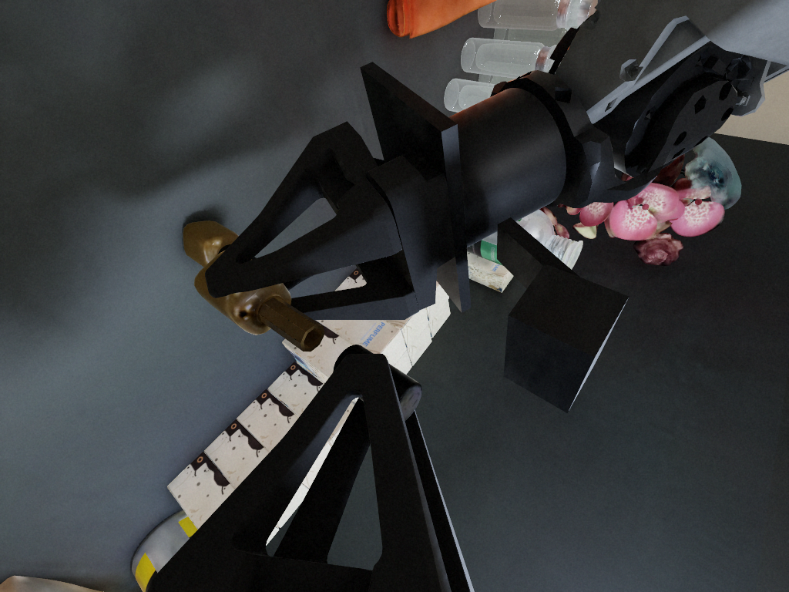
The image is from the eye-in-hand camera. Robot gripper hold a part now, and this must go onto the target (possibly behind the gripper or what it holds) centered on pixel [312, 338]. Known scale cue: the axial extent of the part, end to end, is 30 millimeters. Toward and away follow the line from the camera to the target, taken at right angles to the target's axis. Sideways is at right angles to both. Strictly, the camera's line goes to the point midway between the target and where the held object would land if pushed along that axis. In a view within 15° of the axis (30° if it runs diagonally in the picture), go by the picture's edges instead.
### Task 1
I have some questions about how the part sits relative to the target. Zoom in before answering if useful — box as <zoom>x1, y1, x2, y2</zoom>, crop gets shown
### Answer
<zoom>240, 310, 420, 490</zoom>
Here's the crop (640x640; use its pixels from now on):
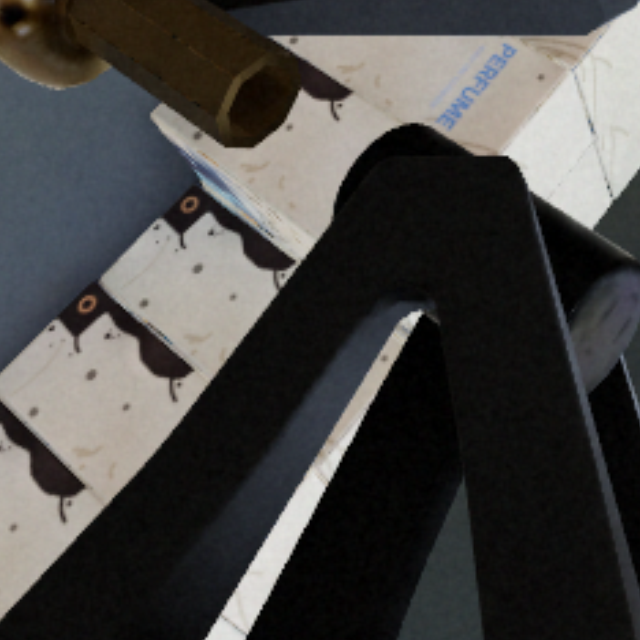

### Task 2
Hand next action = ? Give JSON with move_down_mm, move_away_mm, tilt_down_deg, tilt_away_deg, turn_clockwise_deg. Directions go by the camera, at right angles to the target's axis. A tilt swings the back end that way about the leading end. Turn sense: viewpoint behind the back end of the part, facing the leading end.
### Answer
{"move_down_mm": 0.1, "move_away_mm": -6.7, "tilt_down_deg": 0, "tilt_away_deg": 3, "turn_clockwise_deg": 0}
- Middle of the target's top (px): (260, 101)
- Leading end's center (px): (384, 186)
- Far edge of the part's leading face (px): (417, 209)
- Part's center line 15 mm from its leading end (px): (487, 258)
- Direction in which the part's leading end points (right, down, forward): [-0.75, -0.38, 0.54]
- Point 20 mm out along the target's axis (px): (394, 194)
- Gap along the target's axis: 14.6 mm
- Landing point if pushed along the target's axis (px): (290, 122)
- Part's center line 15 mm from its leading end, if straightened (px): (491, 260)
